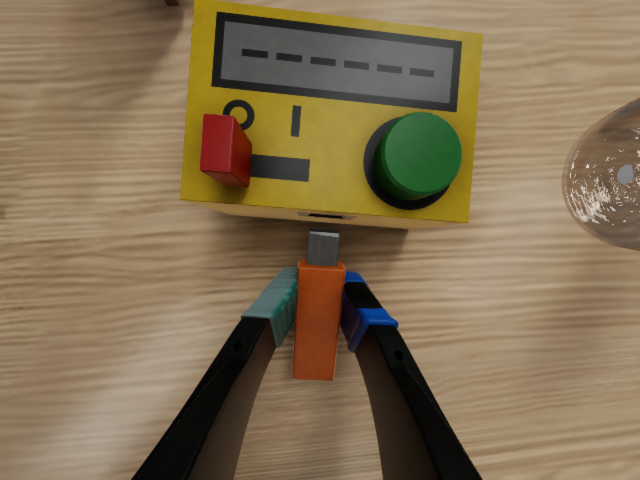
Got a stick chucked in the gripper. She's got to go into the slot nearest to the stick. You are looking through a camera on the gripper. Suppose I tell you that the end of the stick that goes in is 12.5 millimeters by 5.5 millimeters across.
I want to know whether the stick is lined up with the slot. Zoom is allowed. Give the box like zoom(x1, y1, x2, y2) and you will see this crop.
zoom(230, 160, 410, 340)
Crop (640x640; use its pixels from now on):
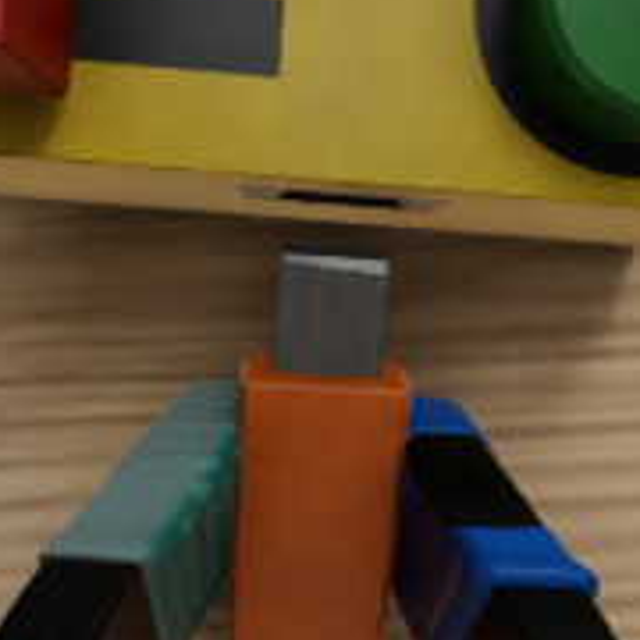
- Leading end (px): (335, 251)
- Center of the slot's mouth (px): (341, 199)
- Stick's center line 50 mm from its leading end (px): (305, 623)
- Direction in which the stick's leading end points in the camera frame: [0.07, -0.96, -0.25]
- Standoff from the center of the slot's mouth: 6.4 mm
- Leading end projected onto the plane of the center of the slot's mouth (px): (339, 195)
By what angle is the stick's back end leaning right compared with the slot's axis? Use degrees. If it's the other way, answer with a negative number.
0
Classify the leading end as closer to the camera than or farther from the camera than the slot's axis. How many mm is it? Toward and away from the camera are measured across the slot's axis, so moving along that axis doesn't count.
Unclear from this view: somewhere between 8.0 mm closer and 8.0 mm farther. I'd look again from closer, or from another side.
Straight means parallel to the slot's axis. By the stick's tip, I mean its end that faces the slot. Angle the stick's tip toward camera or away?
away
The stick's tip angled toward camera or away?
toward
